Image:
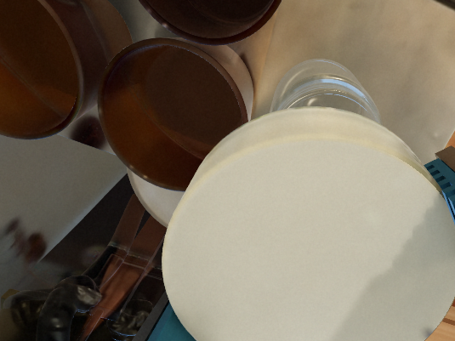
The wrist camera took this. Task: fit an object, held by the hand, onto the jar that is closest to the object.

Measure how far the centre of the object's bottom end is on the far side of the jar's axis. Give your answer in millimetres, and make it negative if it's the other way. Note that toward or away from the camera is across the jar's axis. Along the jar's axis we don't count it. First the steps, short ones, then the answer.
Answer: Leading end at (310,236), jar at (326,151)
Gap along the axis ≈ 106.8 mm
Pushed straight on, it lands at (304,126)
Its miss has a component of 28.4 px toward the camera
Scale that way ≈ 2.13 px/mm
Offset = 28.4 / 2.13 = 13.3 mm
=> -13.3
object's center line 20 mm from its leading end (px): (314,284)
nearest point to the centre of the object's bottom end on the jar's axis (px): (351,276)
